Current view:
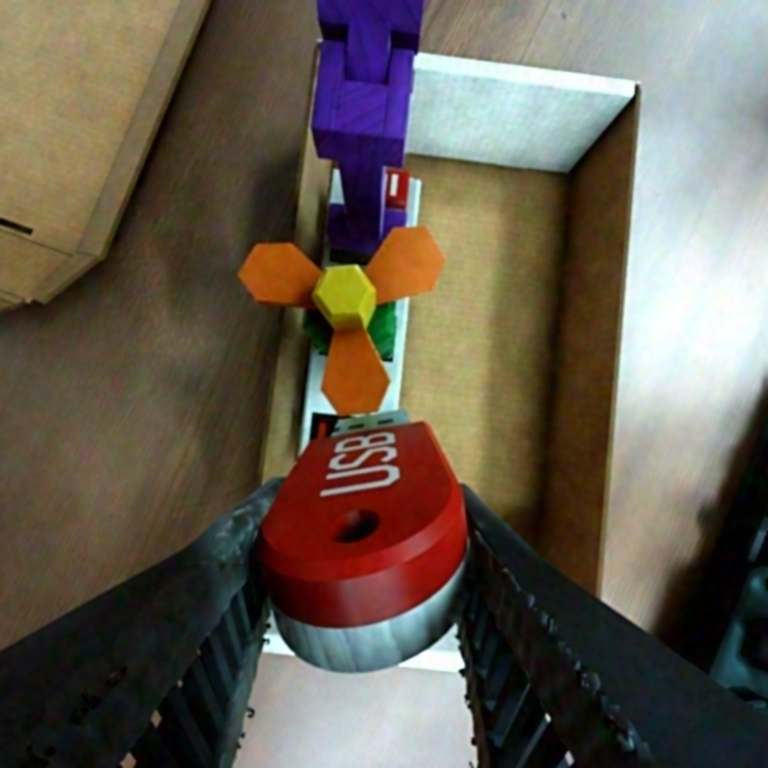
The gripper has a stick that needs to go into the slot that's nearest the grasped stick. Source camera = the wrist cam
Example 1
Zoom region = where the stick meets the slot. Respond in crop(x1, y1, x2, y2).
crop(200, 290, 530, 620)
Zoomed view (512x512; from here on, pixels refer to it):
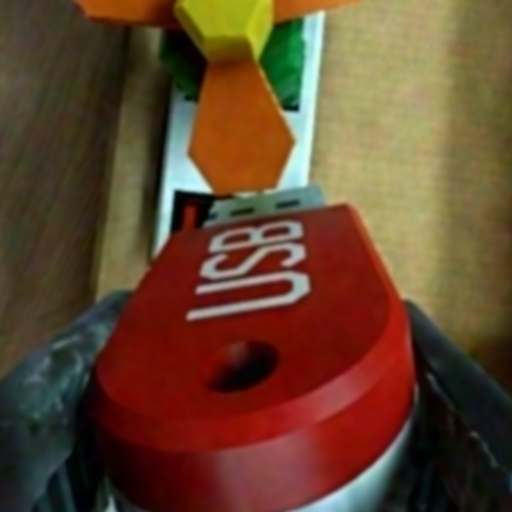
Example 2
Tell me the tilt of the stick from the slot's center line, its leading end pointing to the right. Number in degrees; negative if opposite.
0.5
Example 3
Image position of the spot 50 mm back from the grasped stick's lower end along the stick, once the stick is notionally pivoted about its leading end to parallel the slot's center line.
[268, 230]
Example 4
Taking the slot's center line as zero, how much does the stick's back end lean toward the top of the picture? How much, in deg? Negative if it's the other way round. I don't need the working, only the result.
-12.5
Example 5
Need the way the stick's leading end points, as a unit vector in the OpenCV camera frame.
[-0.01, -0.17, 0.98]
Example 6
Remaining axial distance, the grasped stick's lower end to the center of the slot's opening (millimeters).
Unclear when looking along the axis: probably 7 to 27 mm. A side view would help.
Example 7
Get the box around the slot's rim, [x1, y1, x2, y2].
[172, 195, 284, 255]
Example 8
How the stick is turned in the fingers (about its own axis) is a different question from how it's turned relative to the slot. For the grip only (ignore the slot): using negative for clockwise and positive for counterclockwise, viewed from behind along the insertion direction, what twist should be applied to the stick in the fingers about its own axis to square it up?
-12.2°
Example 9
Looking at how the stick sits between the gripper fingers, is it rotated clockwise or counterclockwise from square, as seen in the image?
Counterclockwise
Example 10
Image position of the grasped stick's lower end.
[270, 210]
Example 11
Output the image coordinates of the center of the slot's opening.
[228, 225]
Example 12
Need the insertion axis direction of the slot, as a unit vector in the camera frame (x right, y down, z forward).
[-0.02, 0.05, 1.00]
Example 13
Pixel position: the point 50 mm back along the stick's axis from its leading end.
[265, 279]
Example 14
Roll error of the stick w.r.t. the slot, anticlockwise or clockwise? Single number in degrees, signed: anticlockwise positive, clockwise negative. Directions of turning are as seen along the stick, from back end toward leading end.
16.0
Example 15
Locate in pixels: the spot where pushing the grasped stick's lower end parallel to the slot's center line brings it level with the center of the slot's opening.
[270, 205]
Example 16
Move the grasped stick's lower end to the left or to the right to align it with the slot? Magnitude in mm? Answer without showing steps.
Left, 15.5 mm
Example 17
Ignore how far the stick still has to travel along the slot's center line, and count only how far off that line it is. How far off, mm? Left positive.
-15.5 mm
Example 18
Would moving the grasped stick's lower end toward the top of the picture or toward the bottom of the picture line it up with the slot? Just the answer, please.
Down
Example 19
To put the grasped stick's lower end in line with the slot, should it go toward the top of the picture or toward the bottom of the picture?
Down
